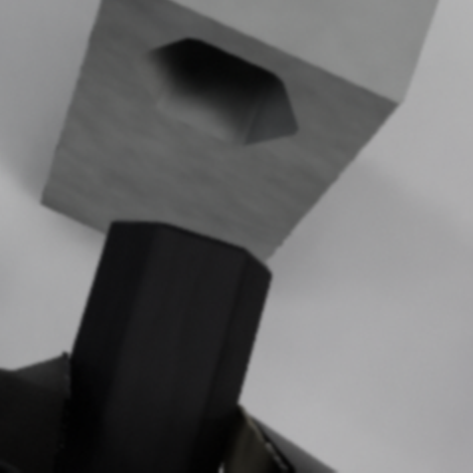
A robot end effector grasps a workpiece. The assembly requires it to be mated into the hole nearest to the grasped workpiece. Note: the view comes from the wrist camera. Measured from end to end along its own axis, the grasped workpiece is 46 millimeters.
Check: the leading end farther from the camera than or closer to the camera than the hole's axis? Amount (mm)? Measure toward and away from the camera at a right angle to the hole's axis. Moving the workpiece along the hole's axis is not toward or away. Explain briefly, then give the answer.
Leading end at (192, 243), hole at (216, 94)
Gap along the axis ≈ 18.6 mm
Pushed straight in, it lands at (240, 129)
Its miss has a component of 22.5 px farther from the camera
Scale that way ≈ 3.68 px/mm
Offset = 22.5 / 3.68 = 6.1 mm
Answer: 6.1 mm farther
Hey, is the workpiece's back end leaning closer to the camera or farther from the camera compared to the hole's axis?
Farther
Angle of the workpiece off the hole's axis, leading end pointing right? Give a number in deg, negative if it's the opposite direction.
-7
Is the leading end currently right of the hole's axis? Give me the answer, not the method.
Yes
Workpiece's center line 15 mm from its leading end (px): (160, 355)
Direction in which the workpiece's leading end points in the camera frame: [0.29, -0.93, 0.24]
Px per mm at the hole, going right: 7.5
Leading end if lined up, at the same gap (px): (165, 210)
